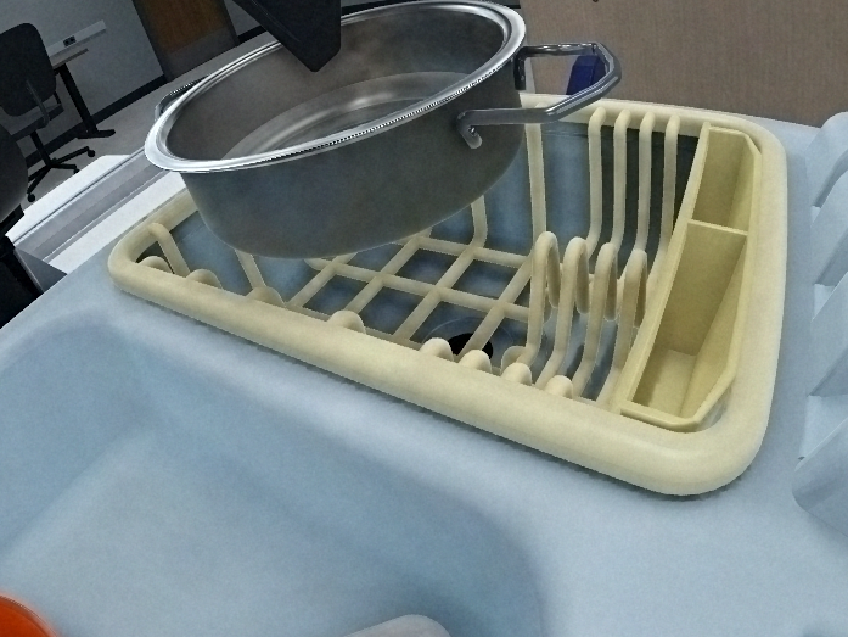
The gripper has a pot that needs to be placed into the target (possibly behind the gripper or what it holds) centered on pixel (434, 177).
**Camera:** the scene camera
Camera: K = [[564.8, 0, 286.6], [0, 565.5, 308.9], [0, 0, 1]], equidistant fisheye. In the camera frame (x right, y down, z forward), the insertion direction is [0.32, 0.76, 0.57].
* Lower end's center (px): (361, 162)
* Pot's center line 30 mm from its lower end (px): (325, 63)
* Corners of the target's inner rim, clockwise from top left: (110, 253), (329, 98), (765, 125), (724, 451)
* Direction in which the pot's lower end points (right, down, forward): [0.36, 0.71, 0.60]
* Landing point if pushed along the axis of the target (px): (369, 187)
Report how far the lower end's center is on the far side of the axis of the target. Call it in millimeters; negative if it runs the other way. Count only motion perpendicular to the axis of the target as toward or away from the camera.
3
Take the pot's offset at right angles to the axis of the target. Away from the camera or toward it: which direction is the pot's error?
Away from the camera.
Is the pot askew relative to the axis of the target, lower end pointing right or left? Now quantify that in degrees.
Right, 2.3°
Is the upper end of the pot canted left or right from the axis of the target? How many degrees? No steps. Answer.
Left, 2.3°
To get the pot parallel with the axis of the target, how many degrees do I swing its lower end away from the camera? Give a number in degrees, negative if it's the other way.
-3.2
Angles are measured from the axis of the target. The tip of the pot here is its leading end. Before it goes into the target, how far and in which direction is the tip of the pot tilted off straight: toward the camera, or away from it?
3.2° away from the camera
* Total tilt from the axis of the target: 3.9°
